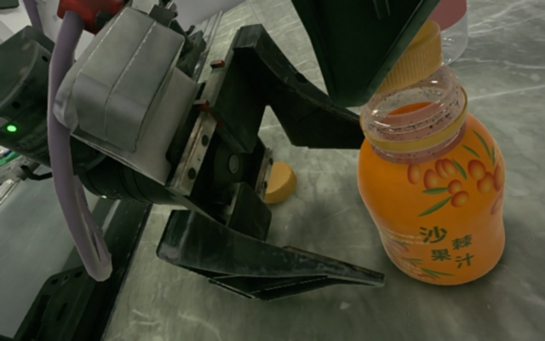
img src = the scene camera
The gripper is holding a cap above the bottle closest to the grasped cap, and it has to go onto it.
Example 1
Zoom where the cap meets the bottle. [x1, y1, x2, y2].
[280, 0, 520, 240]
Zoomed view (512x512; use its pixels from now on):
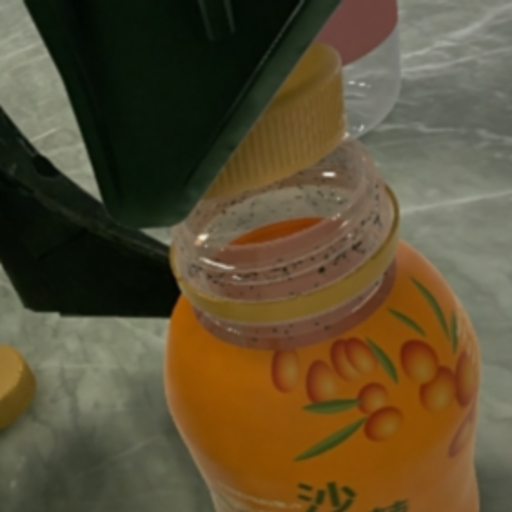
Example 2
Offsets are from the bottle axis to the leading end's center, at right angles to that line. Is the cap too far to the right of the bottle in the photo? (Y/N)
N
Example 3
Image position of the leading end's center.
[224, 152]
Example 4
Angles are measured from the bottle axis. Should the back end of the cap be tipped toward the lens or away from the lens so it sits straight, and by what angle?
Toward the lens, 11.1°
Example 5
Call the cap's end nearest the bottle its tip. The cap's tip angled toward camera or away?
toward
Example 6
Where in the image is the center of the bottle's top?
[265, 185]
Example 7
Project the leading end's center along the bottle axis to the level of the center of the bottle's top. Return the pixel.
[230, 176]
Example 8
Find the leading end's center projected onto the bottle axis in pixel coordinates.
[259, 160]
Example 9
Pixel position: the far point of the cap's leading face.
[216, 118]
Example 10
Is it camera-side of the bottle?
No.
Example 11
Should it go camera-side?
Yes.
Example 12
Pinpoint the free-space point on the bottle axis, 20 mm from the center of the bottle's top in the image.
[242, 87]
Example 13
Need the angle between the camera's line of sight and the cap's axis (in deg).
69.7 deg
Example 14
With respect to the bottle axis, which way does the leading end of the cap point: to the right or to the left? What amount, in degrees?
left, 4.7 deg
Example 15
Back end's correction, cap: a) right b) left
b
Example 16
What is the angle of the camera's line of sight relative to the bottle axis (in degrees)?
55.1 deg
